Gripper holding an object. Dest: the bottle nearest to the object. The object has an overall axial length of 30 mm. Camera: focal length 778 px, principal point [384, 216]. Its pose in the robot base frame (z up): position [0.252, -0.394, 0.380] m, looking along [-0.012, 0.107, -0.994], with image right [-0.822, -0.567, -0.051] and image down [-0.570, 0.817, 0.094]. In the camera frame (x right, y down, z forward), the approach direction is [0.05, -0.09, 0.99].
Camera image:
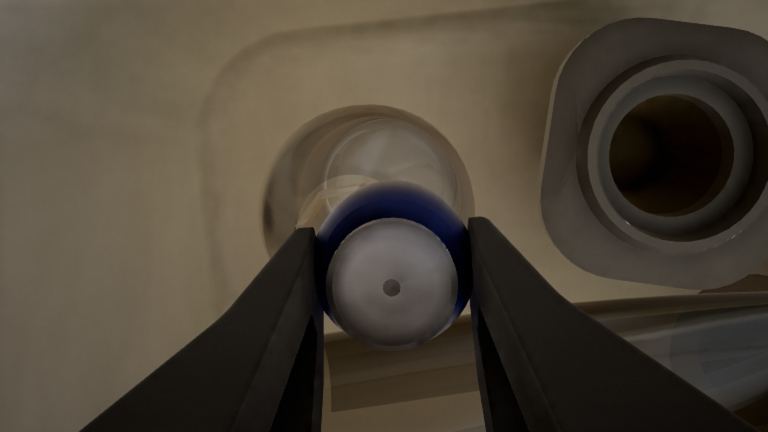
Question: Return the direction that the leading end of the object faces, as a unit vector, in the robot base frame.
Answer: [0.03, 0.01, -1.00]
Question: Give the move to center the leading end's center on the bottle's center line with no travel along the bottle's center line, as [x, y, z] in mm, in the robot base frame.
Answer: [8.7, 5.1, 0.0]
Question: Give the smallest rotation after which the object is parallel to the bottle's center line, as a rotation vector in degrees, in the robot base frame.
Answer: [-1, 2, 0]
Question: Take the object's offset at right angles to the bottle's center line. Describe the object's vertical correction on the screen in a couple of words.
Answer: Move it up
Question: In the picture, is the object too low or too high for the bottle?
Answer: It's too low in the picture.
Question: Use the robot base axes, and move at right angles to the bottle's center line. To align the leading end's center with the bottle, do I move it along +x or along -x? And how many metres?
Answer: +x, 0.0087 m
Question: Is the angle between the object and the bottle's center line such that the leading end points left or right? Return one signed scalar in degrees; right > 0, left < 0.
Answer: -1.6
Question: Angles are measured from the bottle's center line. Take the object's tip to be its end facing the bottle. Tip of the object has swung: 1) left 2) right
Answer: 1
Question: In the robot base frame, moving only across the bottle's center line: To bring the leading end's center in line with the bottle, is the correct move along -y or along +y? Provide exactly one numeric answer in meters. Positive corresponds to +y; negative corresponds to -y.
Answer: 0.0051
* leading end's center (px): [394, 254]
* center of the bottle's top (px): [347, 237]
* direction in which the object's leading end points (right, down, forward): [0.02, -0.10, 0.99]
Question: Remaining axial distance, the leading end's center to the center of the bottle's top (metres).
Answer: Hard to tell from nearly end-on: roughly 0.0140 to 0.0300 m. A side view would help.
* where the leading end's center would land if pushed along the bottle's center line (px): [397, 241]
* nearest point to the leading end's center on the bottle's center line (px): [337, 250]
